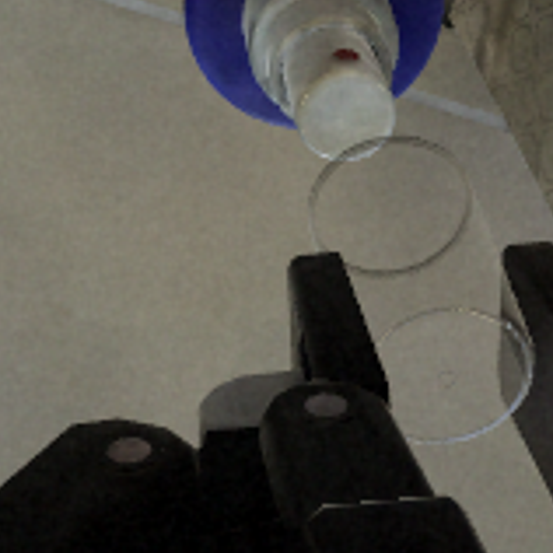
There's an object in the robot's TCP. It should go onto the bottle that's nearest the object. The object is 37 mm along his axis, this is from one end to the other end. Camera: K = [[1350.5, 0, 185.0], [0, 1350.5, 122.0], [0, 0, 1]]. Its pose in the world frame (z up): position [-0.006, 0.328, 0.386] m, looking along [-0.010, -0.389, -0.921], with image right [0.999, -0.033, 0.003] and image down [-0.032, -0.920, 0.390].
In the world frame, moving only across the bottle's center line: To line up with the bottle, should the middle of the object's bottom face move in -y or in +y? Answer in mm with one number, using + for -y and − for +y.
-1.3
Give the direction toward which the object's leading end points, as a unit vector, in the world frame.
[-0.04, 0.10, -0.99]
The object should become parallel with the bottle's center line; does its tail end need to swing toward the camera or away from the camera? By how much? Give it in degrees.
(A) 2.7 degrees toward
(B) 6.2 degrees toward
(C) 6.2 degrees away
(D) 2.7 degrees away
B
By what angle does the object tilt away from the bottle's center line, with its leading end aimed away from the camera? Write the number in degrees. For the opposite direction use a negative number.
-6.2
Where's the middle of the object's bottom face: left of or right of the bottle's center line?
right
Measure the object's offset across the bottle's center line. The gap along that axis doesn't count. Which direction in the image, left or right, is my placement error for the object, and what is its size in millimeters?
Right, 2.2 mm
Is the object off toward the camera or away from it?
away
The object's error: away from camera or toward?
Away from the camera.
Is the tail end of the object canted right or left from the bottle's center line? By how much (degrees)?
0.4 degrees right
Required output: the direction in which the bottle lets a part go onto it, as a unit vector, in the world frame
[0.00, 0.00, -1.00]
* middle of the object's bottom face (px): (389, 207)
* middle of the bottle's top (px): (346, 117)
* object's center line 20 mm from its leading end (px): (417, 292)
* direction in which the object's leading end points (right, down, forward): [-0.04, -0.48, 0.88]
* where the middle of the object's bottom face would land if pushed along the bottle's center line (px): (363, 124)
